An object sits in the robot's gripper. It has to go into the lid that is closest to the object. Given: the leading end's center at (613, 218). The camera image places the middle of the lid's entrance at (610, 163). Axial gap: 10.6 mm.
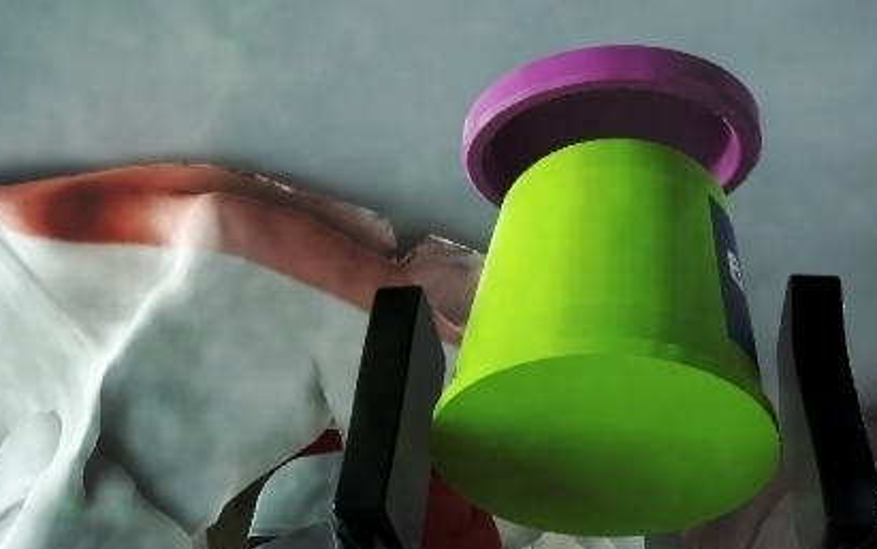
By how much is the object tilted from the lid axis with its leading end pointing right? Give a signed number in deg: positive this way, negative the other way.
+1.5
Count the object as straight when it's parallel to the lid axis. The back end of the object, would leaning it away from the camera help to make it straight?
Yes
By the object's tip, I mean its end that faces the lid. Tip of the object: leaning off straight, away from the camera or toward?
Away
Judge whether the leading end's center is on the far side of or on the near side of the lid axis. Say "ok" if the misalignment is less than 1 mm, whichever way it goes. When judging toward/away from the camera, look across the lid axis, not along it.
ok
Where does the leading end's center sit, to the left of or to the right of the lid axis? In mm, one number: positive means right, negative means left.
+0.3
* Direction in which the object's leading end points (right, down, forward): [0.07, -0.73, 0.68]
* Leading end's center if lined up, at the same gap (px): (612, 217)
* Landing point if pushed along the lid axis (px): (611, 164)
